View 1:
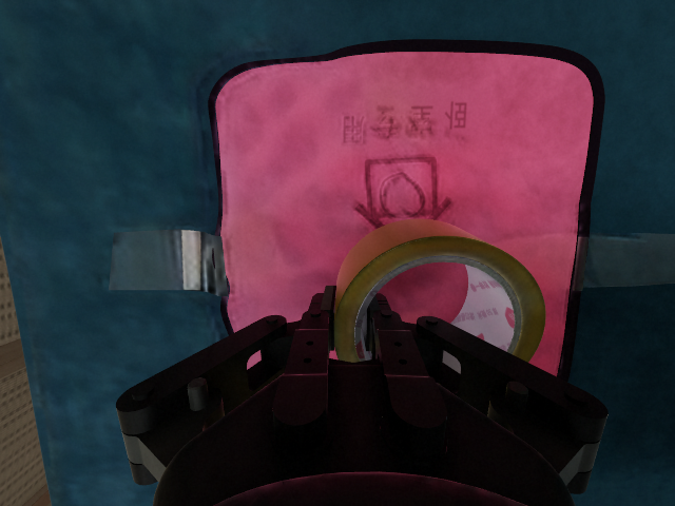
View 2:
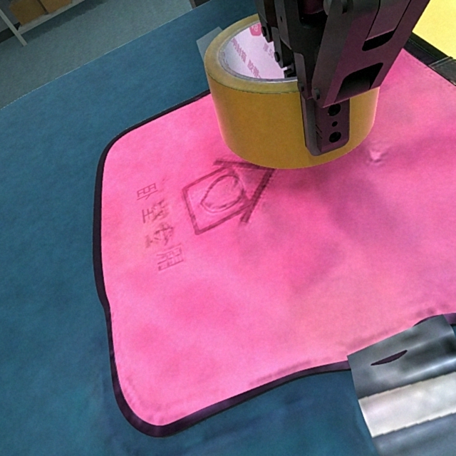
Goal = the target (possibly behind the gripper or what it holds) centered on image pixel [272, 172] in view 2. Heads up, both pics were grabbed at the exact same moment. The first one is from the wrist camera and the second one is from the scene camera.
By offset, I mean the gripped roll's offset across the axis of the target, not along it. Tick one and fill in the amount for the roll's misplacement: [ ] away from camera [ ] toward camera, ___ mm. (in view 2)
Away from camera, 6.0 mm
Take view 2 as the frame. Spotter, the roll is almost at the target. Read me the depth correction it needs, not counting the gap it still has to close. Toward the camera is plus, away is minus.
+6.0 mm
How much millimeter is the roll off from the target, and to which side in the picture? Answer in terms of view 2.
23.6 mm to the right
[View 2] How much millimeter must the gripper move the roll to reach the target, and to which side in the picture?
23.6 mm to the left
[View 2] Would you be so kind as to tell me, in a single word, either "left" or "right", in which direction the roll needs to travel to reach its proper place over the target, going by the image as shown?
left
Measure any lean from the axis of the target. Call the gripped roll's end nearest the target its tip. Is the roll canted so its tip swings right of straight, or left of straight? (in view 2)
Left
